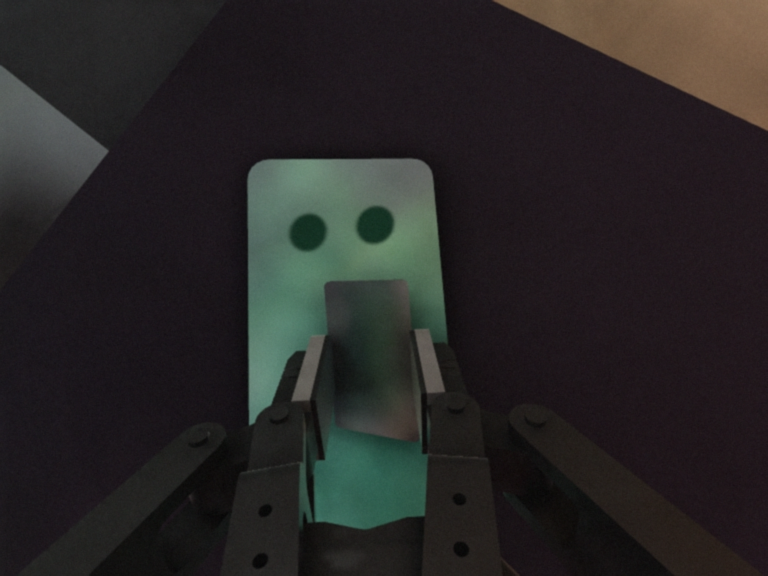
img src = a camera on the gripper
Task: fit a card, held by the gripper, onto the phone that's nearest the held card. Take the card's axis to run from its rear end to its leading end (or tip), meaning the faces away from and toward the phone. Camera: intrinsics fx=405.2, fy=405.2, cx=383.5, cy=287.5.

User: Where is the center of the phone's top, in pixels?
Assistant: [349, 356]

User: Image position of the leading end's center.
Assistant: [372, 359]

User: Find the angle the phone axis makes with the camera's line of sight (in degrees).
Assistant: 4 degrees

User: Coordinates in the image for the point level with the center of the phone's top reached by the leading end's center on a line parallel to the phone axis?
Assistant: [373, 359]

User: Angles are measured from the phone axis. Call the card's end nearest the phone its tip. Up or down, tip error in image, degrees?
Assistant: Up 13°

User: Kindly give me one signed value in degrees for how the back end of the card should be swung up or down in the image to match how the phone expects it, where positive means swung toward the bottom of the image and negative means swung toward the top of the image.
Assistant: -13°

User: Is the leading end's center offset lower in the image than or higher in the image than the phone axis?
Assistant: lower

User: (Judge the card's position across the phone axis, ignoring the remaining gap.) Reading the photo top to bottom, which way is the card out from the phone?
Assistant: Toward the bottom
